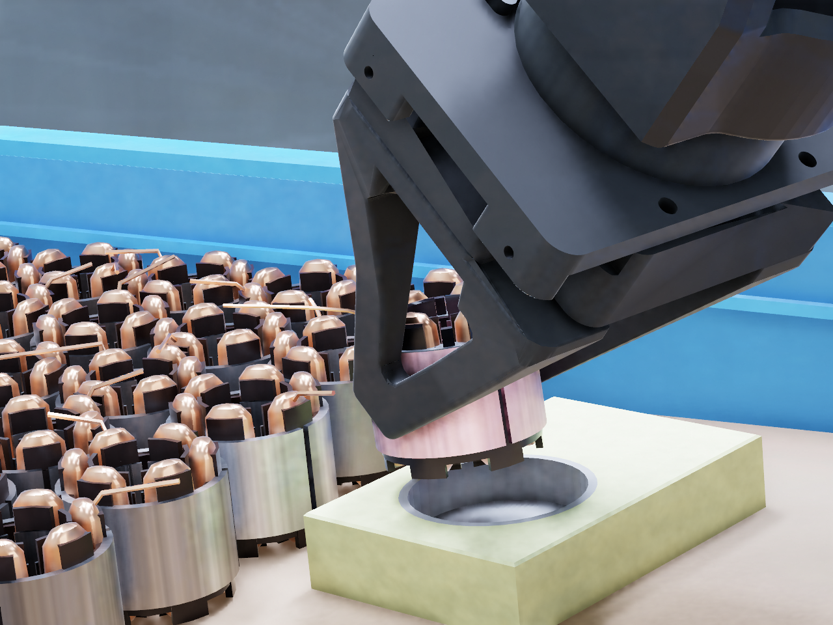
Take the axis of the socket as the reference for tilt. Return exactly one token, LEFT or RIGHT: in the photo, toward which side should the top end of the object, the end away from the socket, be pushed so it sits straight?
RIGHT
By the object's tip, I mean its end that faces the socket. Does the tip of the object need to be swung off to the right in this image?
No.
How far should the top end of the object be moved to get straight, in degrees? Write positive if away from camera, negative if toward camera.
-5°
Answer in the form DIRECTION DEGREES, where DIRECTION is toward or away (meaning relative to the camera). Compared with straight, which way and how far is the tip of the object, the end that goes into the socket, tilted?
toward 5
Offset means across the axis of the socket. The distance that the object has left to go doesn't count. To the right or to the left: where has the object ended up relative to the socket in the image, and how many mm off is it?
To the left, 6.4 mm
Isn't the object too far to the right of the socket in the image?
No
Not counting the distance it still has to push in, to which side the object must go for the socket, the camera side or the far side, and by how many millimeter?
To the camera side, 3.2 mm.
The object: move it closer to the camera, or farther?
Closer
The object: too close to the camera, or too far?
Too far
